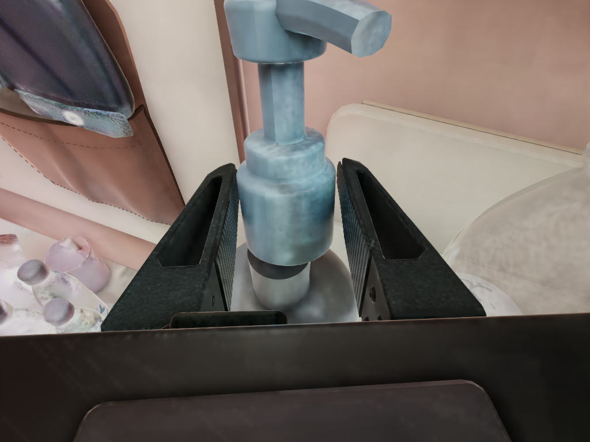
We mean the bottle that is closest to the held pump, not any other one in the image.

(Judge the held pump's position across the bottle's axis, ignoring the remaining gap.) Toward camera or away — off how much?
1.6 mm toward the camera.
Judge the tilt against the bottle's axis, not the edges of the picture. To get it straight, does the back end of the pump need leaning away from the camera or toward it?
Toward the camera
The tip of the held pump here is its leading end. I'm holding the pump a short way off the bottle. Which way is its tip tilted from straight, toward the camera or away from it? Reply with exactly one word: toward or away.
toward
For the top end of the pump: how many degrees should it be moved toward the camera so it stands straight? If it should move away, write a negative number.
+18.0°
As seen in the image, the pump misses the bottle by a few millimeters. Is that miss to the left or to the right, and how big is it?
To the right, 3.7 mm
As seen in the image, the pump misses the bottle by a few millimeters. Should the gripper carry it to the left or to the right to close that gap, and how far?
To the left, 3.7 mm
